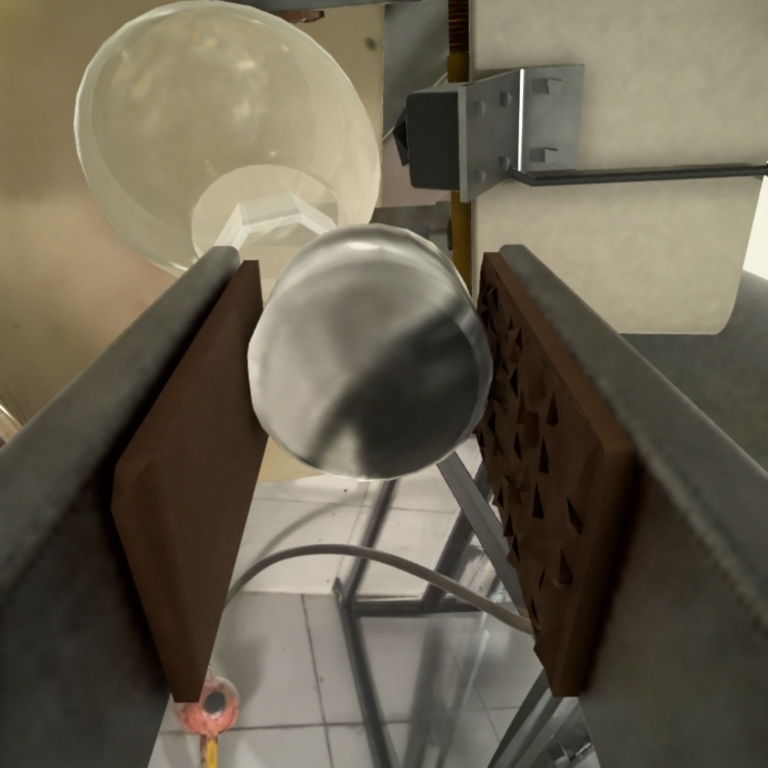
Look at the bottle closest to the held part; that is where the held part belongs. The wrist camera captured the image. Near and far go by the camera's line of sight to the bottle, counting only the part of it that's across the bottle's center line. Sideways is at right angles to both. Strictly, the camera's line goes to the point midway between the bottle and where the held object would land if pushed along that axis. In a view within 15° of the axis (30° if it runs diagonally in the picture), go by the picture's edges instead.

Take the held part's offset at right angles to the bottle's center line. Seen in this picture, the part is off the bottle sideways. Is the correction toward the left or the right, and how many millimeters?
Toward the left, 8.8 mm
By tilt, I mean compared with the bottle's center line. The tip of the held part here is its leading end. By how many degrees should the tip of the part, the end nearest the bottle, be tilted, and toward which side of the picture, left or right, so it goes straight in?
12° to the left
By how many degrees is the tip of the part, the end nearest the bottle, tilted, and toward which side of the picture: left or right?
12° to the right
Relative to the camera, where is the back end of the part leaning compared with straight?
Toward the camera
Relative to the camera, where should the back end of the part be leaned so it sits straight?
Away from the camera
